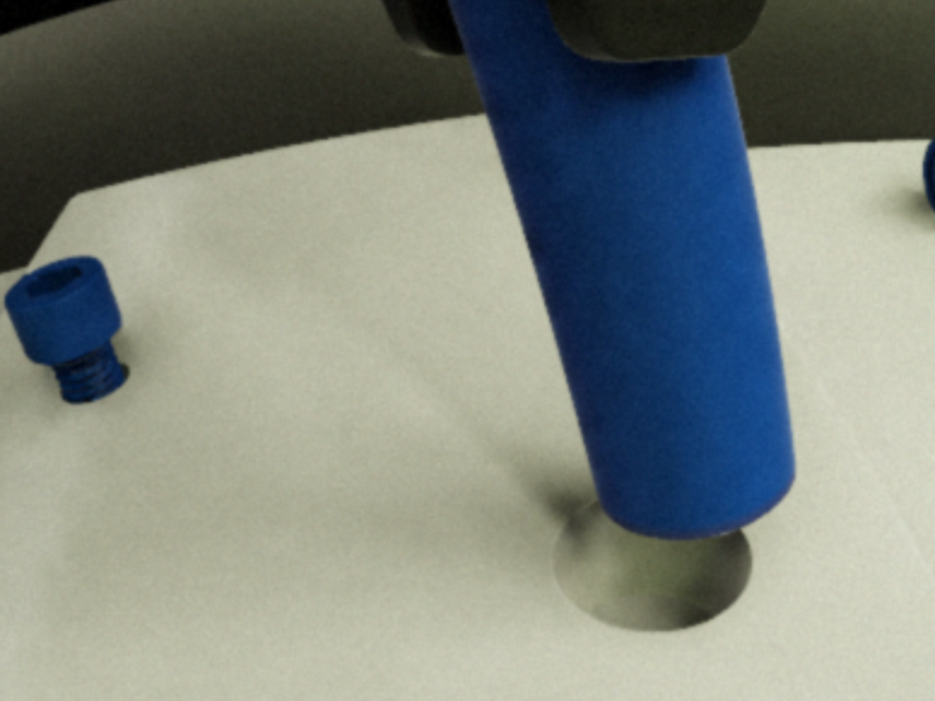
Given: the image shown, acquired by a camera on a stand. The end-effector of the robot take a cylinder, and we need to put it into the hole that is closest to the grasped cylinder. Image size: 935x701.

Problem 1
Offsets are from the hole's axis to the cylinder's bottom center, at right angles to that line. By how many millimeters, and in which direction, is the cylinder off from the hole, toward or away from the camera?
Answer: 1 mm away from the camera
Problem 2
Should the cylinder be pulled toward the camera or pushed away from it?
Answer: pulled
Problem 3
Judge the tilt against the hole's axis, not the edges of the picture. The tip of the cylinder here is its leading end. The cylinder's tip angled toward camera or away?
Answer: toward
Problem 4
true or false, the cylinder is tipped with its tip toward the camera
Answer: true
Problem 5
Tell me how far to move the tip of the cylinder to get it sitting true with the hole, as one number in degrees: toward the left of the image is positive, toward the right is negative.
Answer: 11°
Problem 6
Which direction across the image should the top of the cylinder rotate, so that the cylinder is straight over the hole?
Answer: Right
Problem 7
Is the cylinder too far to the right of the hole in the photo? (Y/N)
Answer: Y
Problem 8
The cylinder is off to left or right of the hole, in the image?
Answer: Right
